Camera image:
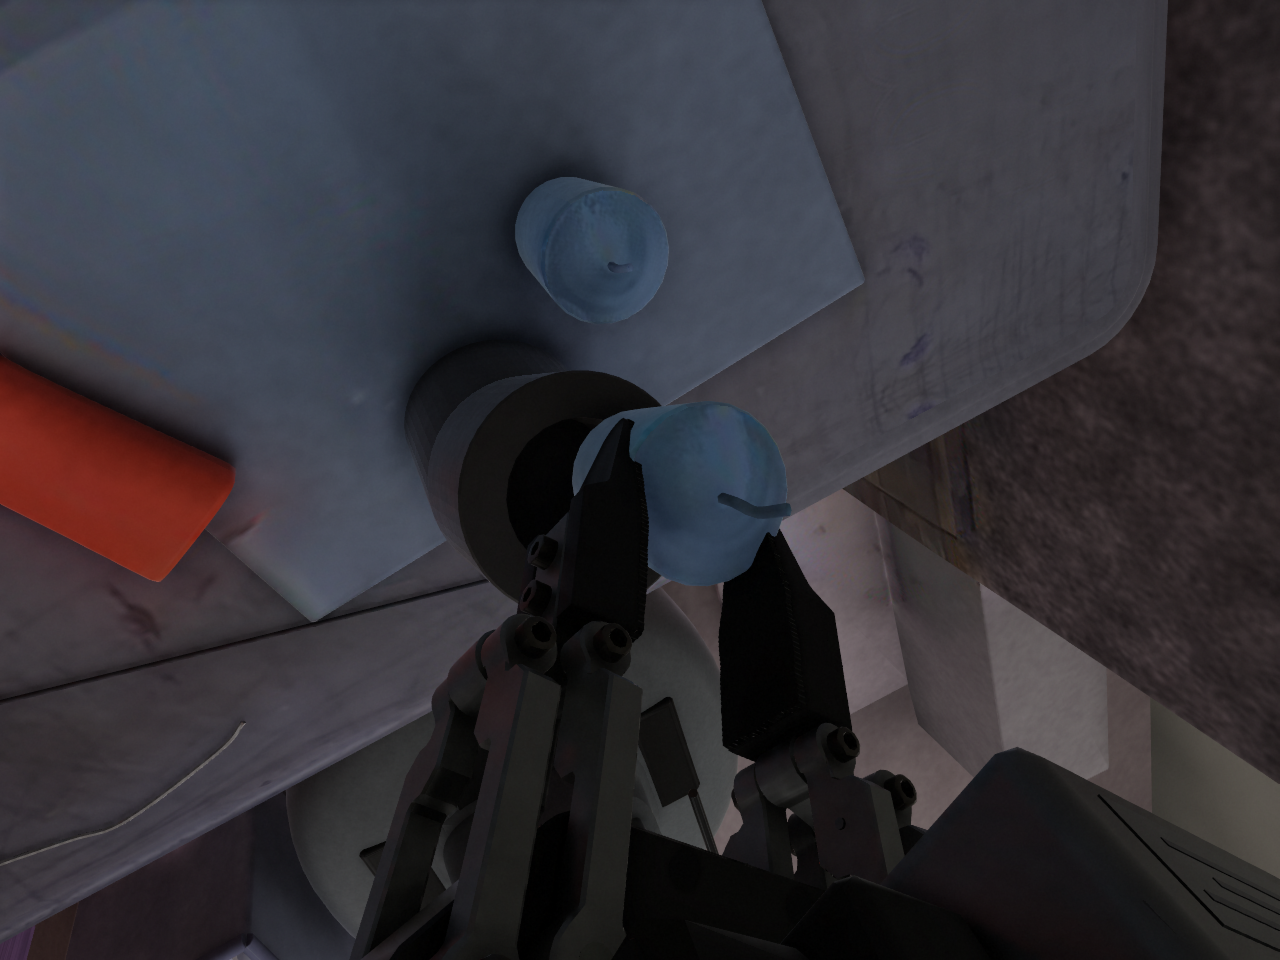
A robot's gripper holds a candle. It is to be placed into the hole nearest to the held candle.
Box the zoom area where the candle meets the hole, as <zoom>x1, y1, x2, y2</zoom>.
<zoom>380, 190, 860, 670</zoom>
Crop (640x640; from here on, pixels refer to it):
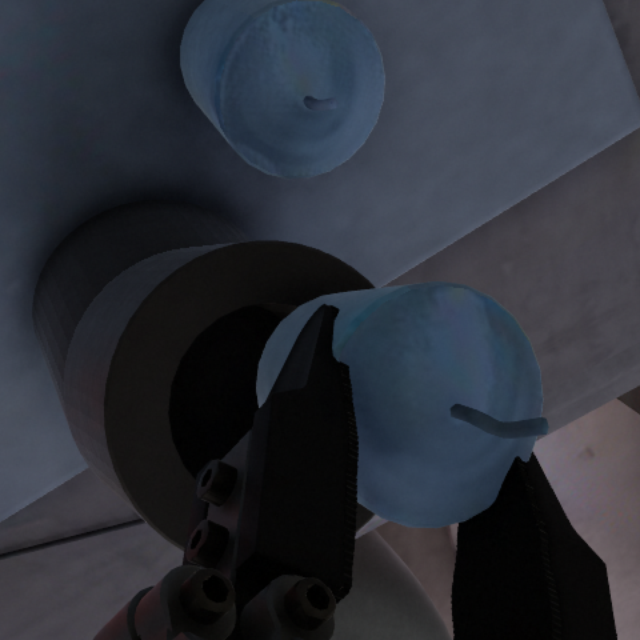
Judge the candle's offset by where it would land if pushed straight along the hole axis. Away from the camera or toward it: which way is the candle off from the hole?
away
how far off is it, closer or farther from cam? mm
farther, 10 mm
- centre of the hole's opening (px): (271, 407)
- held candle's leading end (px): (338, 383)
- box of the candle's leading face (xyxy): [253, 293, 418, 471]
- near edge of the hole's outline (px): (172, 381)
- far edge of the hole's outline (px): (363, 431)
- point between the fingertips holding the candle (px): (408, 362)
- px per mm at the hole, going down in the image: 5.4
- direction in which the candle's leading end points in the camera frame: [-0.39, -0.09, 0.92]
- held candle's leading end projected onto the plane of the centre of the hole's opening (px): (331, 381)
